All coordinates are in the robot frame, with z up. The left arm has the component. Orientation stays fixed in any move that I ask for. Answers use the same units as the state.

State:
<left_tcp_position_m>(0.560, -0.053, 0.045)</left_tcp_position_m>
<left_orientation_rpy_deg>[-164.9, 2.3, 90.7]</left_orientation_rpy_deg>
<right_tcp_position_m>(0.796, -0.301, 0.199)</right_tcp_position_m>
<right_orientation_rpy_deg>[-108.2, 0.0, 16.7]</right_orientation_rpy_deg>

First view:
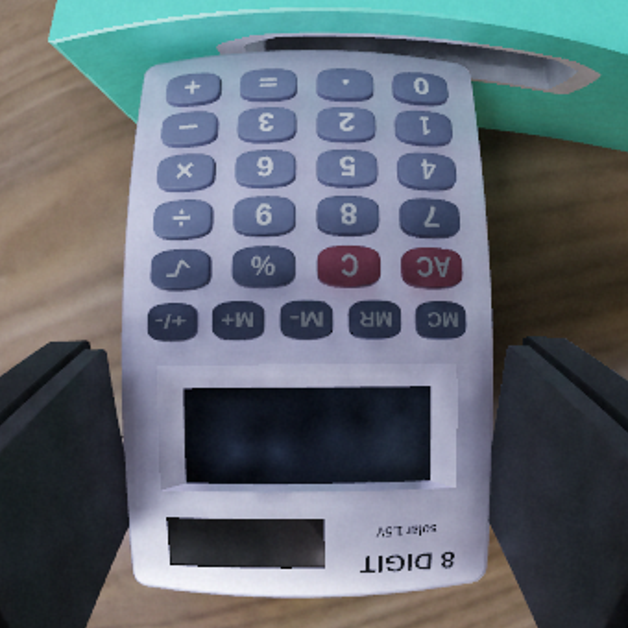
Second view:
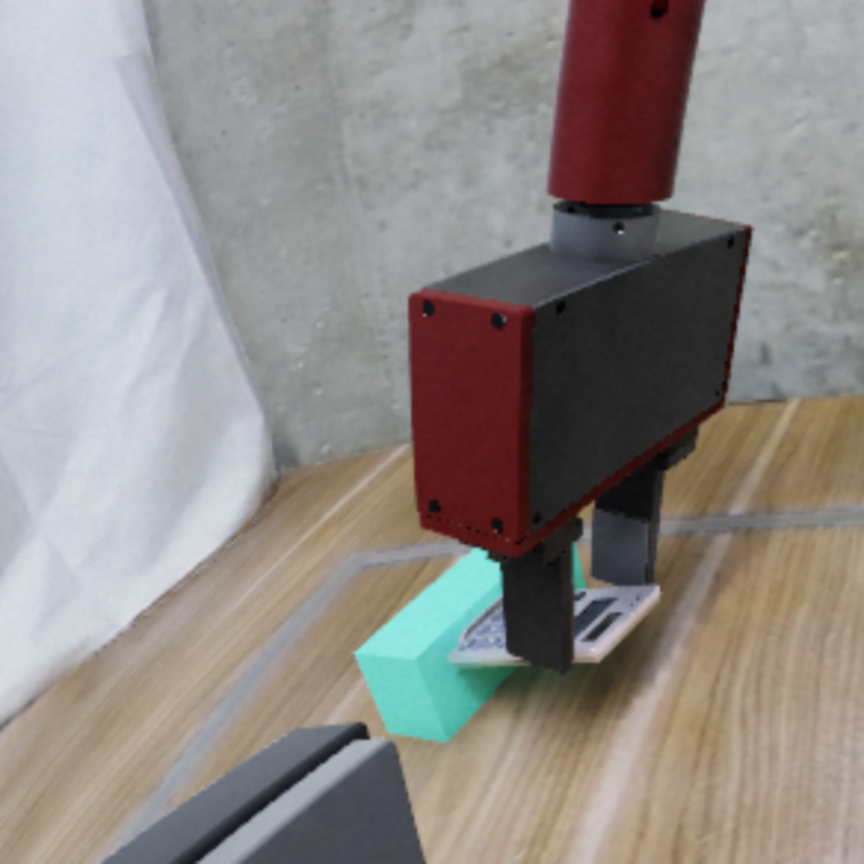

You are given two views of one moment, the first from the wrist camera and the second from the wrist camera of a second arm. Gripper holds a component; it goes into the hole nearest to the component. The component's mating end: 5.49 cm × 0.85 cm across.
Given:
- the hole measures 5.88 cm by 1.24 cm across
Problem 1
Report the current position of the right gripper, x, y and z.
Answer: (0.796, -0.301, 0.199)
